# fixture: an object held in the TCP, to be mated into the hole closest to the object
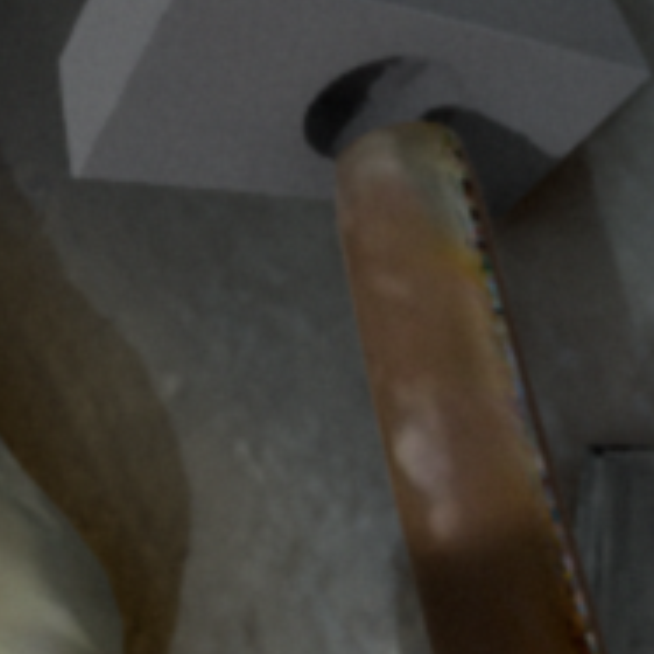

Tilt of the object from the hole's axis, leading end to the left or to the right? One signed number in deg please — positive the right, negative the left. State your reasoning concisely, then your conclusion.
Leading end at (396, 150)
50 mm back along its center line: (456, 393)
If it were straight, that would be at (477, 383)
The difference has a component of 23.5 px to the left
At about 5.82 px/mm, that's 23.5 / 5.82 = 4.0 mm
Its back end leans asin(4.0 / 50) = 5° that way, so its leading end points to the right
=> 5
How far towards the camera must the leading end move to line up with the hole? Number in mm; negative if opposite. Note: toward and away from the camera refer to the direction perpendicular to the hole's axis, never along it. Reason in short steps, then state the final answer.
Leading end at (396, 150), hole at (385, 112)
Gap along the axis ≈ 6.8 mm
Pushed straight in, it lands at (386, 122)
Its miss has a component of 10.6 px further from the camera
Scale that way ≈ 2.96 px/mm
Offset = 10.6 / 2.96 = 3.6 mm
=> 3.6
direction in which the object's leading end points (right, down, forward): [-0.26, -0.90, 0.34]
